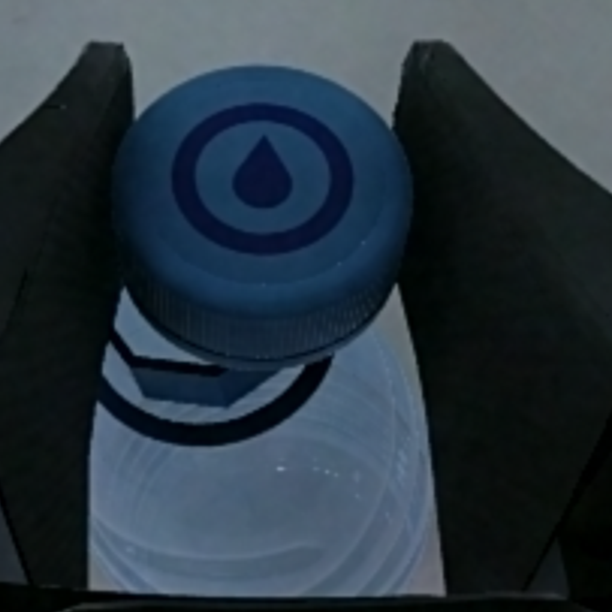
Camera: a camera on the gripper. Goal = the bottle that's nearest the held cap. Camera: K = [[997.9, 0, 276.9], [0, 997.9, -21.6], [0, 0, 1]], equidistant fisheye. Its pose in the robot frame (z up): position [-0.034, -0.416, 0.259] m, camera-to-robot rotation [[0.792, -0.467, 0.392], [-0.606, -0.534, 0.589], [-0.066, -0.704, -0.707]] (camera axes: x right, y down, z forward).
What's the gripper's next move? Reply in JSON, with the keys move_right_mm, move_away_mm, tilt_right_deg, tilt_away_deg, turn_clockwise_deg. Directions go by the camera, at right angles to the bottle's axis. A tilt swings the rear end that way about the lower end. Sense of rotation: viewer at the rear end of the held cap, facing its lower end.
{"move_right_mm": -8.2, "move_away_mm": -0.5, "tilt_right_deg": -6, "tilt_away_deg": 2, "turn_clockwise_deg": 0}

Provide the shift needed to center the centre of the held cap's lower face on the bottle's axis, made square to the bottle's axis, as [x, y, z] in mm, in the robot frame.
[-7.7, 3.0, 0.0]

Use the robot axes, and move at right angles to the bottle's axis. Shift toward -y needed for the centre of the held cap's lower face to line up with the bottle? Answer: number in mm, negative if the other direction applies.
-3

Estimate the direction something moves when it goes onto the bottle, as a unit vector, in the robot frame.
[0.00, 0.00, -1.00]

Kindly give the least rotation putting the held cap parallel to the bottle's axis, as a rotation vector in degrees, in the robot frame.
[-4, -5, 0]
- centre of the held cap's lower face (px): (258, 241)
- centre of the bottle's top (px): (190, 275)
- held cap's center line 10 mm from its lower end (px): (261, 193)
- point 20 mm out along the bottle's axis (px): (162, 178)
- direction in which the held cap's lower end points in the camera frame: [-0.04, 0.70, 0.71]
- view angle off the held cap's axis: 29.7°
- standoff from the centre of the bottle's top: 3 mm
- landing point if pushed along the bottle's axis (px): (261, 256)
